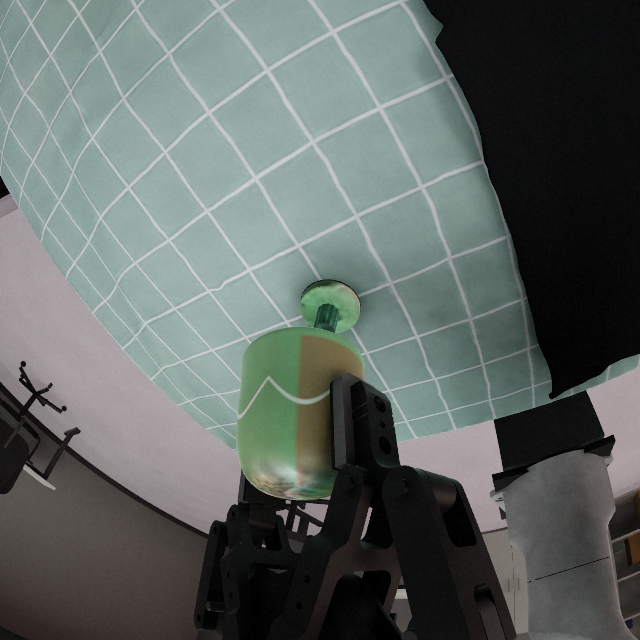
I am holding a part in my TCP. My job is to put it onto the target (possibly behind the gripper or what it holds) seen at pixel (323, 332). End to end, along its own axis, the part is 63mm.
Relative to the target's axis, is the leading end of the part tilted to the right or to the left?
Left

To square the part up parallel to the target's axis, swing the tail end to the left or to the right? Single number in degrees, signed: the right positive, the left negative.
-10

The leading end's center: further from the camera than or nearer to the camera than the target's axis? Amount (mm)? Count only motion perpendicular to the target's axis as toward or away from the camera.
3.2 mm nearer

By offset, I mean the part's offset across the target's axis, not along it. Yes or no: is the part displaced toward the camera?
Yes

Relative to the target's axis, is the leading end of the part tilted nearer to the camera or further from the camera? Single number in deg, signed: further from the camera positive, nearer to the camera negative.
-3

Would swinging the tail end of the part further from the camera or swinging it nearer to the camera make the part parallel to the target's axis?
Nearer

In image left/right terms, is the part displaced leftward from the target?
Yes

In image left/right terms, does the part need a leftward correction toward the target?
No

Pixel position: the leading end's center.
[302, 369]

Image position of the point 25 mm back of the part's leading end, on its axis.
[301, 413]

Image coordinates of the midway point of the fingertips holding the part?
[305, 420]

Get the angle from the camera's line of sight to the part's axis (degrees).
52

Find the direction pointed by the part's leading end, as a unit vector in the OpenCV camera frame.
[-0.01, -0.68, 0.73]

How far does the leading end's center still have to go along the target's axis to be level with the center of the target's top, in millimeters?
34.8 mm

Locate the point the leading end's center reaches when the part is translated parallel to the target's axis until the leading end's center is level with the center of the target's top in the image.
[315, 325]

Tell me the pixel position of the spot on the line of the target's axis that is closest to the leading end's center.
[312, 376]
